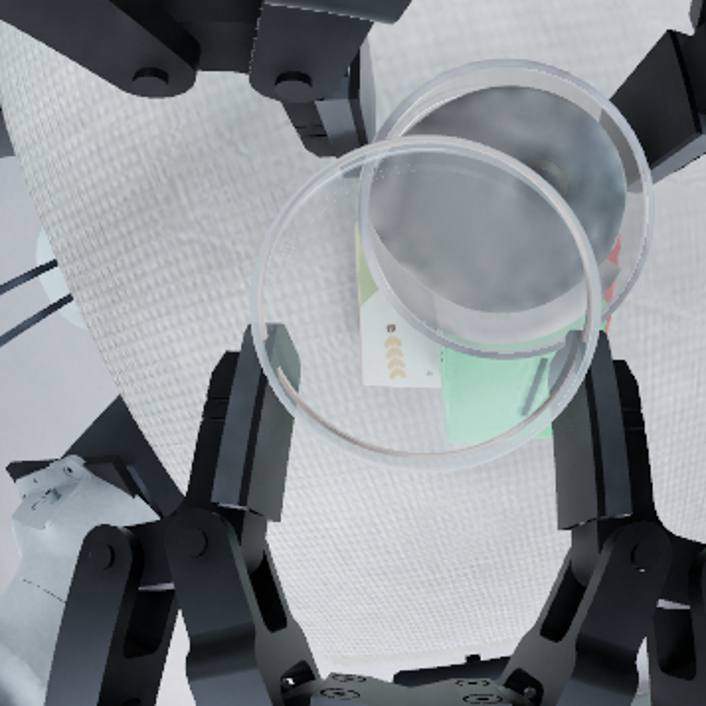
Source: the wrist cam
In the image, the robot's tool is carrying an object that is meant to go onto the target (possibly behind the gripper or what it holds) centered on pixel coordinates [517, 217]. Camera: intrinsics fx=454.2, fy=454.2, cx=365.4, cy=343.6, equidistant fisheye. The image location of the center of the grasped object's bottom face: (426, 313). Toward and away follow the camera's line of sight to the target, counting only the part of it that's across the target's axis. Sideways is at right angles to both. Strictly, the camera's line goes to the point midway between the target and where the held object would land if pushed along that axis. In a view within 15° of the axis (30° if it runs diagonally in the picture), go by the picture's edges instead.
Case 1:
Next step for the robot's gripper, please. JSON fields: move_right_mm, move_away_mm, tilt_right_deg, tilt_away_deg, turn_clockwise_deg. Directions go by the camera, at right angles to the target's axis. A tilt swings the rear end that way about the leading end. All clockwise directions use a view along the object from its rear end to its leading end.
{"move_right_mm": 22.9, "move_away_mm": -7.0, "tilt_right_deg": -1, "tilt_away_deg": 3, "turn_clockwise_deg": 0}
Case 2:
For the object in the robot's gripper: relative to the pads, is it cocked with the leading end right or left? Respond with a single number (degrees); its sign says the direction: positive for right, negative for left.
-1
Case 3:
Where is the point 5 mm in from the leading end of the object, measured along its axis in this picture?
(427, 323)
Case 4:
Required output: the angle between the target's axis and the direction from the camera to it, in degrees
16 degrees
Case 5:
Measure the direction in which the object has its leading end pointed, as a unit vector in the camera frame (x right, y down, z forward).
[0.09, -0.38, 0.92]
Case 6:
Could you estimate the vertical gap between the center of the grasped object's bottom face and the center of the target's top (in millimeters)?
5.0 mm
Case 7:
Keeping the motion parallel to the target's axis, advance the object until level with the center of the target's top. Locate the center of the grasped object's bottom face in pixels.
(425, 304)
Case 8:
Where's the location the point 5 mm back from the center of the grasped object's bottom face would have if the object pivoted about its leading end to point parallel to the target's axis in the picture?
(427, 324)
